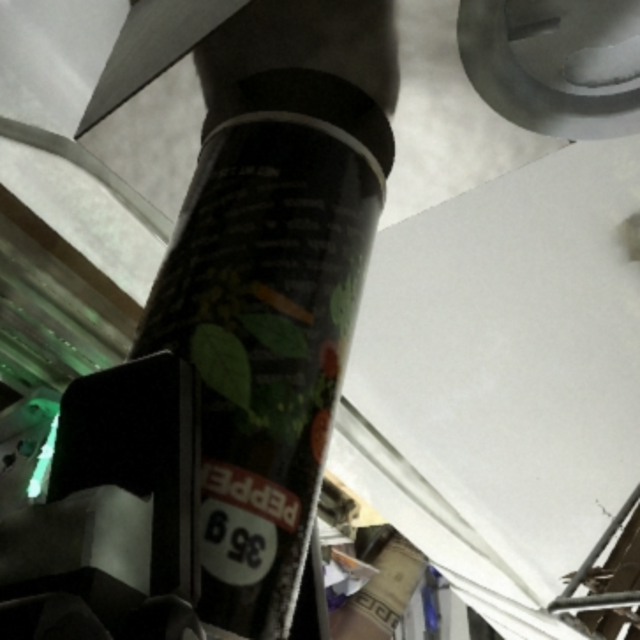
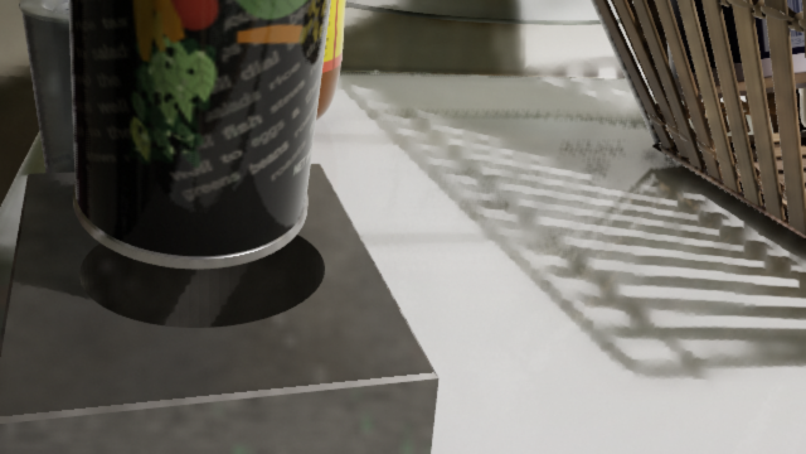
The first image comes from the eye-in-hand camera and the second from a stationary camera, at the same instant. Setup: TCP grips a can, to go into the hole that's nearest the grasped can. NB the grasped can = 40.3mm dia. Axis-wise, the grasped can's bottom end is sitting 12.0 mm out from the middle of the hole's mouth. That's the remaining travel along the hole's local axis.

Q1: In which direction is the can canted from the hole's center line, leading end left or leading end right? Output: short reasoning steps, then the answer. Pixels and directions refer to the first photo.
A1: Leading end at (291, 180)
50 mm back along its center line: (229, 391)
If it were straight, that would be at (257, 376)
The difference has a component of 26.0 px left
At about 5.64 px/mm, that's 26.0 / 5.64 = 4.6 mm
Its rear end leans asin(4.6 / 50) = 5° that way, so its leading end points right
So: Right

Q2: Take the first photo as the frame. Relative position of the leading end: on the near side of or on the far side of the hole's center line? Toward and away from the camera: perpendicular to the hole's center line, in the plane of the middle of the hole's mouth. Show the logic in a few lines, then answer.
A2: The first photo: leading end at (291, 180), hole at (296, 152)
The second photo: leading end at (193, 201), hole at (205, 265)
Let g be the gap along the axis, d the offset away from the first photo's camera, and s the offset to the right in the first photo
s ≈ 0.0 mm
In the first photo it looks 5.8 mm out along the axis: 0.65 g + 0.76 d = 5.8
In the second photo it looks 11.4 mm out along the axis: 0.89 g - 0.3 d + 0.35 s = 11.4
Solving: g = 11.9 mm, d = -2.6 mm
So: Near side

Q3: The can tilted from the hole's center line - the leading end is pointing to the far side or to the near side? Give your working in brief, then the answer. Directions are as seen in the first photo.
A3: If it were straight, the can would be seen about 42° from end-on
It's seen about 52° from end-on
Its rear end leans 52 - 42 = 10° to the far side, so its leading end points to the near side
So: Near side

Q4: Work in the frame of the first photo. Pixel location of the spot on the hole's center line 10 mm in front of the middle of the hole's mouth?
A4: (290, 182)

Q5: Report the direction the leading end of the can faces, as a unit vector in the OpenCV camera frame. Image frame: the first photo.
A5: [0.27, -0.85, 0.45]

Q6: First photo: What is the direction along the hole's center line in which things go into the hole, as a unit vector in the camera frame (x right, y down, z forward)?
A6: [0.17, -0.79, 0.59]

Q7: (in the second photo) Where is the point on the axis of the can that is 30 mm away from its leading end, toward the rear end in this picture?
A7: (200, 45)

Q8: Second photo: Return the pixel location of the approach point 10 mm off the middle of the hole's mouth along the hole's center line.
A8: (204, 215)

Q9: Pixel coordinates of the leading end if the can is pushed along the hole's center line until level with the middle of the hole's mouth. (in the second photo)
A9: (194, 261)

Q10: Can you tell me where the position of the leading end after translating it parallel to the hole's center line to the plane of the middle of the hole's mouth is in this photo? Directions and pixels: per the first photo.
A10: (297, 143)

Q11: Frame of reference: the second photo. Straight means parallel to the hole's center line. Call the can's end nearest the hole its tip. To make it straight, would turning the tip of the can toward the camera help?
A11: Yes

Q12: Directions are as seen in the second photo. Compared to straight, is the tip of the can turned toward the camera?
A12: No

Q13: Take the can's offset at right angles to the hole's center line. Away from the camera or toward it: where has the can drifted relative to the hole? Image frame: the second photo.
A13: Away from it

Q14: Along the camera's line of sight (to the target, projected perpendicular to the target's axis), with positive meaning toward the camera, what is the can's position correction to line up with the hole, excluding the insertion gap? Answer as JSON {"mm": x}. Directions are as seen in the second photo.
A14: {"mm": 1.7}
